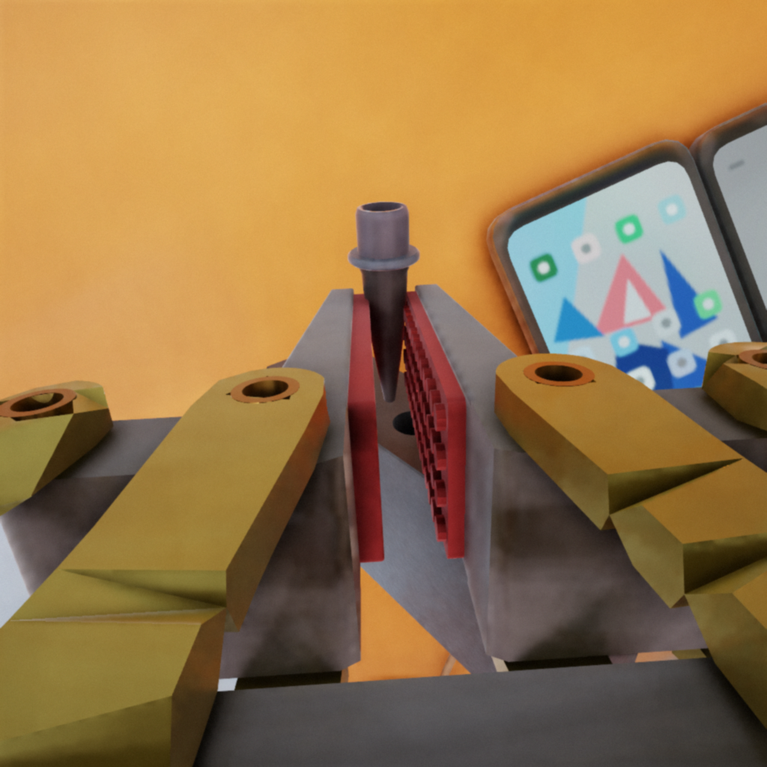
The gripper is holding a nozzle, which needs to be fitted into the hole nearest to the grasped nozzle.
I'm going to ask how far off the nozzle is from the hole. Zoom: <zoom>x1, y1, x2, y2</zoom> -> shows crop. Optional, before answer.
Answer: <zoom>250, 240, 510, 500</zoom>
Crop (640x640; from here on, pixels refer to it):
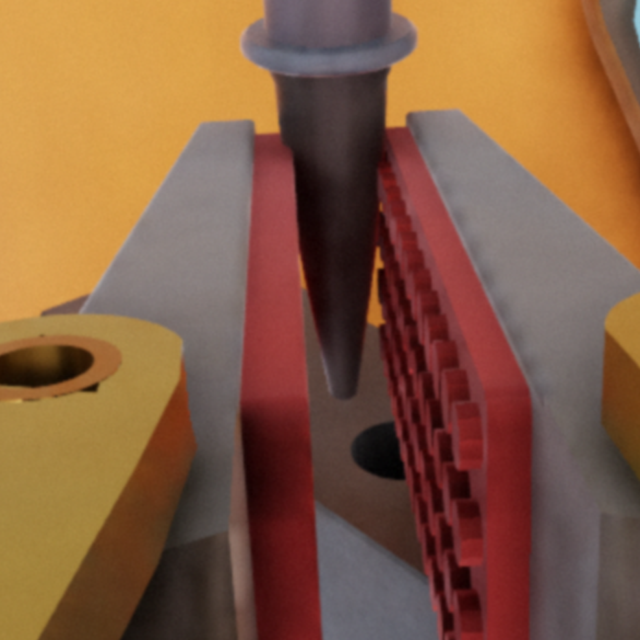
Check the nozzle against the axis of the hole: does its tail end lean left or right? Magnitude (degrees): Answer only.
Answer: 1 degree left
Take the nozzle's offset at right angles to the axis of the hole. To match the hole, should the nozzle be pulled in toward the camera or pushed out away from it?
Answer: Pushed out
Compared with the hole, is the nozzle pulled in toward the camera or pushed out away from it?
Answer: Pulled in
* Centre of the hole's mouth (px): (402, 449)
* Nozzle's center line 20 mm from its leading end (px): (335, 190)
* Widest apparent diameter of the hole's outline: 104 px
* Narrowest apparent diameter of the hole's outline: 59 px
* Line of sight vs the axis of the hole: 55 degrees
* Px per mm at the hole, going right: 10.4
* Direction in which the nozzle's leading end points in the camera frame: [0.04, 0.86, 0.51]
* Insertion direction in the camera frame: [0.03, 0.86, 0.51]
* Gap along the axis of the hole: 9 mm
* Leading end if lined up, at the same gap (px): (402, 371)
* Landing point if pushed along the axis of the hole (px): (345, 474)
